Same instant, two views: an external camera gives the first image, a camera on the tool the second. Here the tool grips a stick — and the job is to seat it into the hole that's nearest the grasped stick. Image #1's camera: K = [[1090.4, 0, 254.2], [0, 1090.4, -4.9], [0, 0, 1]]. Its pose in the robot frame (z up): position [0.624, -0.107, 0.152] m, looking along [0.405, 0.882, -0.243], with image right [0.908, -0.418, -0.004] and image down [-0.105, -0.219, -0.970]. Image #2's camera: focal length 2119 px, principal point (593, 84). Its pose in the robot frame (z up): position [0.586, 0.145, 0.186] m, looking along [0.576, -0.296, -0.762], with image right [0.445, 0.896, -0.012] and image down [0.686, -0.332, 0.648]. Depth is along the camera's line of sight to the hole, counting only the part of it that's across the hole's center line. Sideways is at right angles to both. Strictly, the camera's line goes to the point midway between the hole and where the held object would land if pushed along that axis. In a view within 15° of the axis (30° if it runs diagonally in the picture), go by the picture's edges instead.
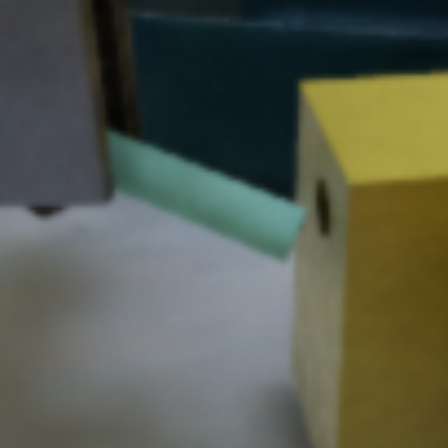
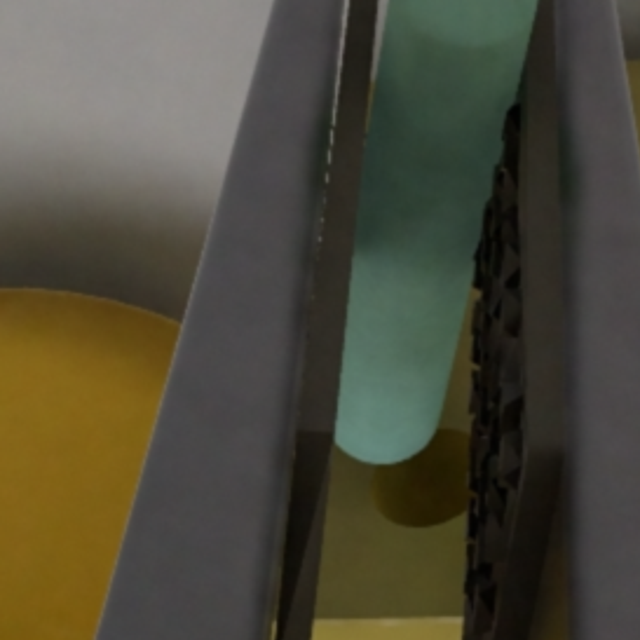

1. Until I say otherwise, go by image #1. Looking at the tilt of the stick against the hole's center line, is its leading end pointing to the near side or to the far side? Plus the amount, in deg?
10° to the near side
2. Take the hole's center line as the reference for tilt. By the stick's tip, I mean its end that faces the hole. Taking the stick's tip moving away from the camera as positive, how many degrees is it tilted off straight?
-10°
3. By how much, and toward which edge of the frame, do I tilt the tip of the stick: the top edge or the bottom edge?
27° toward the top edge
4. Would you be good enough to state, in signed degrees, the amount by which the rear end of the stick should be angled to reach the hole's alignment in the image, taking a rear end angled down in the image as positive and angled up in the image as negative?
+27°
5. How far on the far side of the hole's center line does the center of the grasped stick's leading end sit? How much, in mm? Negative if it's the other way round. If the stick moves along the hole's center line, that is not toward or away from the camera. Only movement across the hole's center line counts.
-1
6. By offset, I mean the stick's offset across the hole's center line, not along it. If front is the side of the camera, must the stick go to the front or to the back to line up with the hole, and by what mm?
To the back, 1 mm.
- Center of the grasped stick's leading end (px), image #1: (296, 236)
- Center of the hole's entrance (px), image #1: (323, 207)
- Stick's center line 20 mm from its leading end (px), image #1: (199, 195)
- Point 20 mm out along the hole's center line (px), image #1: (219, 216)
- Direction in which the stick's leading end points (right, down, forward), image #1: [0.93, 0.36, -0.10]
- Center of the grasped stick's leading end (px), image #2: (381, 409)
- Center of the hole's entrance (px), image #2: (430, 477)
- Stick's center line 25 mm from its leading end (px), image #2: (403, 298)
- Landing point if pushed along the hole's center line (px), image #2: (397, 450)
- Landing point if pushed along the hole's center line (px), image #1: (327, 233)
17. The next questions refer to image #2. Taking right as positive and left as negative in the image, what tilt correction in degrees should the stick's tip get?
12°
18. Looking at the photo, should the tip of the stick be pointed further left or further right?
It should be pointed further right.
